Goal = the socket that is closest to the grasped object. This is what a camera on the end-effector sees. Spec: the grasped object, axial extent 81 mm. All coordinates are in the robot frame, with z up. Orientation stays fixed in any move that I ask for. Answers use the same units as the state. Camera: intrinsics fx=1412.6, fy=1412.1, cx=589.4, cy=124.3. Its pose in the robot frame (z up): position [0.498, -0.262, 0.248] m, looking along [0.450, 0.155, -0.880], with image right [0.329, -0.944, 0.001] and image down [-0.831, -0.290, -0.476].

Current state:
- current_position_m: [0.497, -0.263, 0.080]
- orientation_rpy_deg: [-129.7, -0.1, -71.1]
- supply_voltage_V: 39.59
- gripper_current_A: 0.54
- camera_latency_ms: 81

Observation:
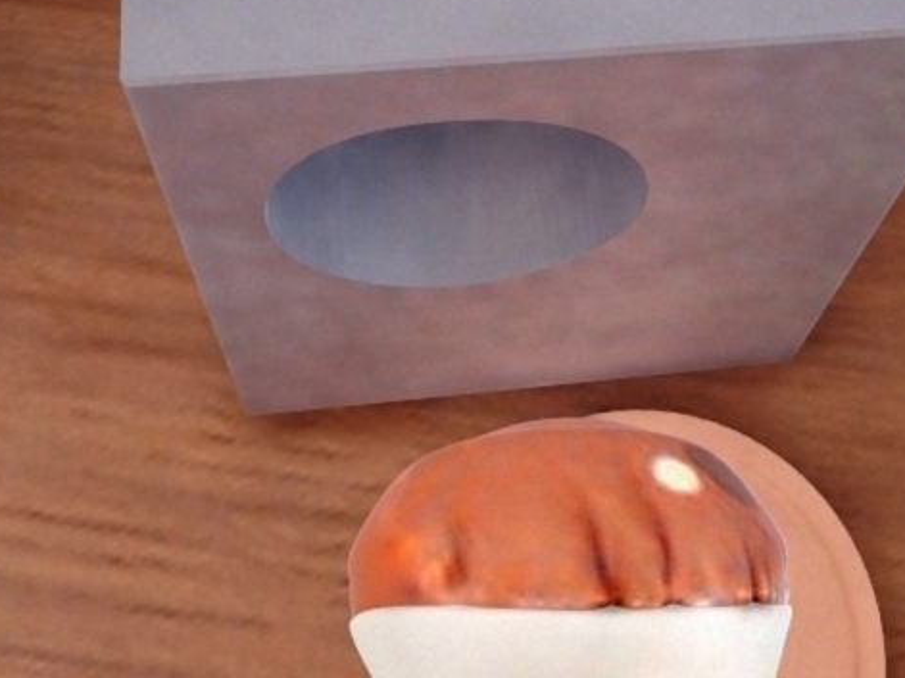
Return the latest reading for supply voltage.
39.59 V
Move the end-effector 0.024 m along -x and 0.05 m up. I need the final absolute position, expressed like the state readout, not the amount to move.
[0.473, -0.263, 0.130]
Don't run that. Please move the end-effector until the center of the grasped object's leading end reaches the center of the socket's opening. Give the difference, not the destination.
[0.024, 0.023, -0.005]
